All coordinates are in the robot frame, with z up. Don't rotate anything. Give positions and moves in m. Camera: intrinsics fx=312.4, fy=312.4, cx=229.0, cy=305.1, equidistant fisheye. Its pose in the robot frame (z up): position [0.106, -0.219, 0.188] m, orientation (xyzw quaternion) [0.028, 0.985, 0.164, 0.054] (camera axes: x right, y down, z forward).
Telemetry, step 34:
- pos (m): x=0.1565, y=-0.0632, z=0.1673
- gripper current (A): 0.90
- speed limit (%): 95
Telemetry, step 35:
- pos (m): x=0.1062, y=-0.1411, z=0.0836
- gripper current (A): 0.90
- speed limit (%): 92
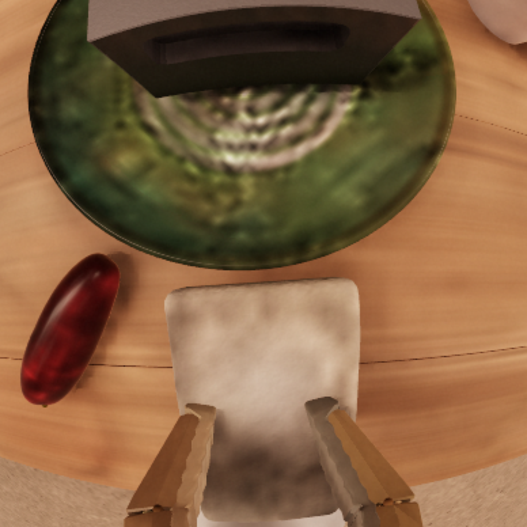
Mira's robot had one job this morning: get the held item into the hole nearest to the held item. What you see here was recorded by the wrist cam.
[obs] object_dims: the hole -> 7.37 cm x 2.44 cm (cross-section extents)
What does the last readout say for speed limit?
92%

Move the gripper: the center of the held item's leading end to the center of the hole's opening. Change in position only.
x=-0.0015, y=-0.0918, z=0.0022

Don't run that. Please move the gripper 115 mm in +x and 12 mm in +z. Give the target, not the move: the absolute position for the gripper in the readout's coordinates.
x=0.2212, y=-0.1411, z=0.0956

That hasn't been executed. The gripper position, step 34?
x=0.1565, y=-0.0632, z=0.1673
